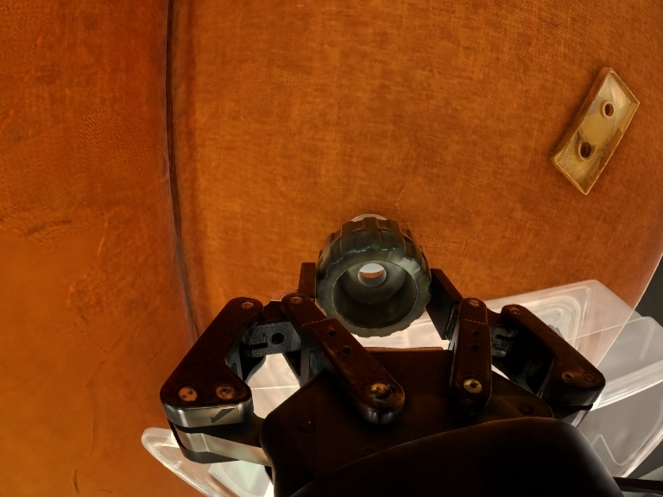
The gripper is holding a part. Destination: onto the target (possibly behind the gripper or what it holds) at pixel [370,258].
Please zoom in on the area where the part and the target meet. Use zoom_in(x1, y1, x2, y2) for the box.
zoom_in(290, 180, 470, 360)
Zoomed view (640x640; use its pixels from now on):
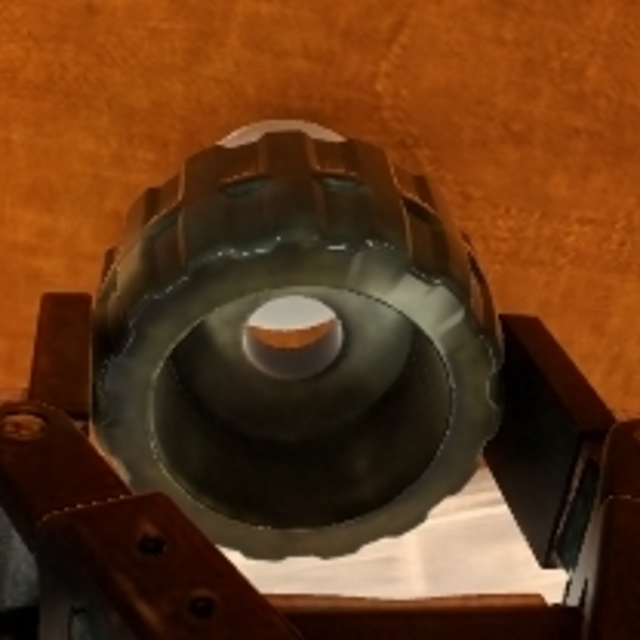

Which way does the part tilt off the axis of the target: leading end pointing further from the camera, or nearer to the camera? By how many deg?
0°

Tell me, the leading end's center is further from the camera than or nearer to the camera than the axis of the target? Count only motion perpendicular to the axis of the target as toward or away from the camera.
Further

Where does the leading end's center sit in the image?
(289, 305)

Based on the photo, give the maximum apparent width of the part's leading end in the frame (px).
381

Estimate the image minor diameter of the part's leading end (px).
326

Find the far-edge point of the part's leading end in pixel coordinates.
(299, 454)

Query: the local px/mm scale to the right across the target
6.2

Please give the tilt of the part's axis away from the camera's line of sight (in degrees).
32

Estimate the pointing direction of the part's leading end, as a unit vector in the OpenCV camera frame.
[0.05, -0.47, 0.88]

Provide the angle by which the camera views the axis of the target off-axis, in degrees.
30

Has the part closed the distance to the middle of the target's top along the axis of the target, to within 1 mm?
No

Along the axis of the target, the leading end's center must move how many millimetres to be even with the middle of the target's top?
4.7 mm

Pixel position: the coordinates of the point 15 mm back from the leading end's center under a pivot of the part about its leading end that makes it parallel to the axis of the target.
(293, 358)

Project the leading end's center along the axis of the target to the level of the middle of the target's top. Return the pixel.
(288, 289)
